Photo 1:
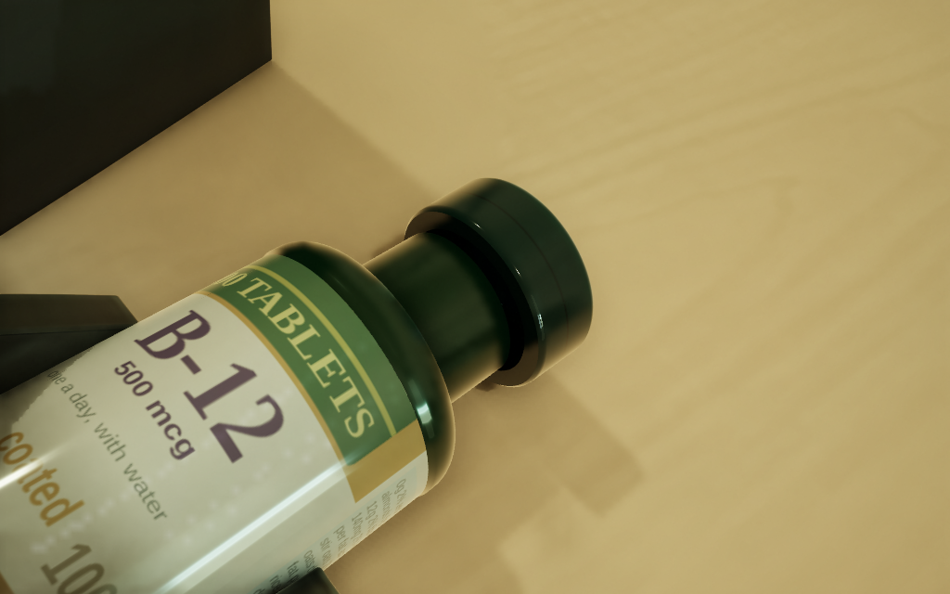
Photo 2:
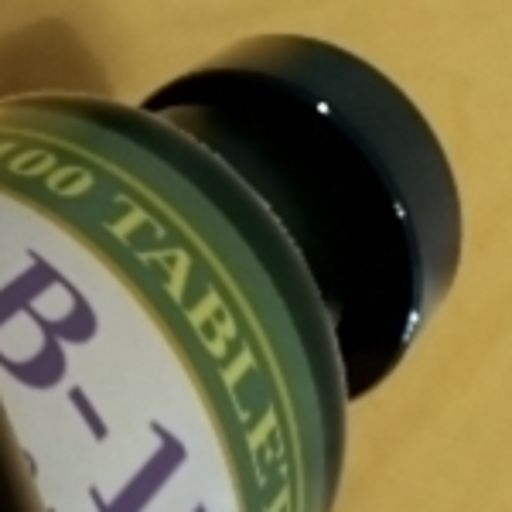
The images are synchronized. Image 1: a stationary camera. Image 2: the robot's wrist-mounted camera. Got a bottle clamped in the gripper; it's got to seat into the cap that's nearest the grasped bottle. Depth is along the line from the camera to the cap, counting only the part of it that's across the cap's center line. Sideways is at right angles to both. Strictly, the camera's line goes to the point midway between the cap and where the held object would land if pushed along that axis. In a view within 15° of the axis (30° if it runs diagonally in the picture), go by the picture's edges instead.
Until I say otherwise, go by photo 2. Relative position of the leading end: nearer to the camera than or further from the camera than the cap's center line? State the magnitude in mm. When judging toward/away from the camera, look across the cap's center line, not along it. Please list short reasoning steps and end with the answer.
Photo 2: leading end at (219,239), cap at (247,245)
Photo 1: leading end at (453,303), cap at (466,301)
Let g be the gap along the axis, d the offset away from photo 2's camera, and s the offset downward in photo 2
s ≈ -2.5 mm
In photo 2 it looks 2.0 mm out along the axis: 0.62 g + 0.78 d + 0.01 s = 2.0
In photo 1 it looks 2.4 mm out along the axis: 0.87 g + 0.39 d - 0.29 s = 2.4
Solving: g = 1.2 mm, d = 1.7 mm
Answer: Further, 1.7 mm
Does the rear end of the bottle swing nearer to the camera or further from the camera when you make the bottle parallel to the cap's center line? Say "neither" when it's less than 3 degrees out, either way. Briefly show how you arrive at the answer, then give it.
If it were straight, the bottle would be seen about 39° from end-on
It's seen about 39° from end-on
Its rear end leans 39 - 39 = 0°
Answer: neither
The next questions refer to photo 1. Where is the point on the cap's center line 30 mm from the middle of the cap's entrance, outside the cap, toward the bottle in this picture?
(340,383)
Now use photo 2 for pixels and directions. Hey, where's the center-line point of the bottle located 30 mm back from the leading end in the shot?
(62,384)
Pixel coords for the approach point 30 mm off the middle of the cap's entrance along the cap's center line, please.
(92,390)
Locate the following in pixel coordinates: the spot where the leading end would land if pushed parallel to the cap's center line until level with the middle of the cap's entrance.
(223,235)
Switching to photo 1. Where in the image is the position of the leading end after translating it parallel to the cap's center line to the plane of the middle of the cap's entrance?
(457,301)
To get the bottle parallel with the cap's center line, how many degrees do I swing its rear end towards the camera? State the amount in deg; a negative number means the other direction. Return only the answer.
-1
